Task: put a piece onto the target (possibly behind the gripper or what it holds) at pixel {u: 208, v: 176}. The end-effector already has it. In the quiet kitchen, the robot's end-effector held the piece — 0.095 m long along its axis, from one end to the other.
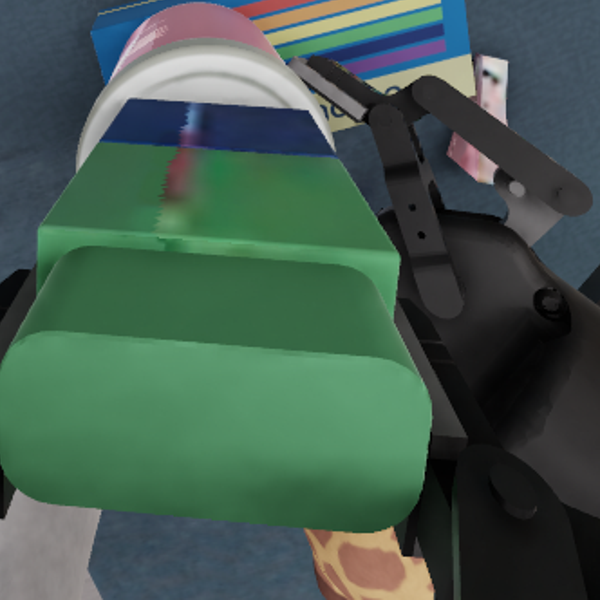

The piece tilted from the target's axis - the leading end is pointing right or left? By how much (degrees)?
4 degrees right
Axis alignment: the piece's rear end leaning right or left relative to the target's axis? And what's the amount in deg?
4 degrees left
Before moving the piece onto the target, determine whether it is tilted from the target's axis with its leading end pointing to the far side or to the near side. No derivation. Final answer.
Far side
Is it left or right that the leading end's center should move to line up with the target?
Left
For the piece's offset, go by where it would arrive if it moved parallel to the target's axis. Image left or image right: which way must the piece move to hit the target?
Image left
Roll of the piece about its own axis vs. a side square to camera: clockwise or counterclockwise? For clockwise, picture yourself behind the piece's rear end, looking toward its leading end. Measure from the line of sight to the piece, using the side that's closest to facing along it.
Clockwise
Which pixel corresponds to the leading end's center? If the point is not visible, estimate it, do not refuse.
(212, 188)
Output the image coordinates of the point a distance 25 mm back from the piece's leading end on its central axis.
(211, 231)
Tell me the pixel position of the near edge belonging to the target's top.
(194, 50)
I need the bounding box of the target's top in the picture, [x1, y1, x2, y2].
[78, 50, 336, 287]
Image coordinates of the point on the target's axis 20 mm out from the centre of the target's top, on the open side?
(211, 211)
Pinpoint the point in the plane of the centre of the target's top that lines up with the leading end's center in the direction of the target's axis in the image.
(211, 177)
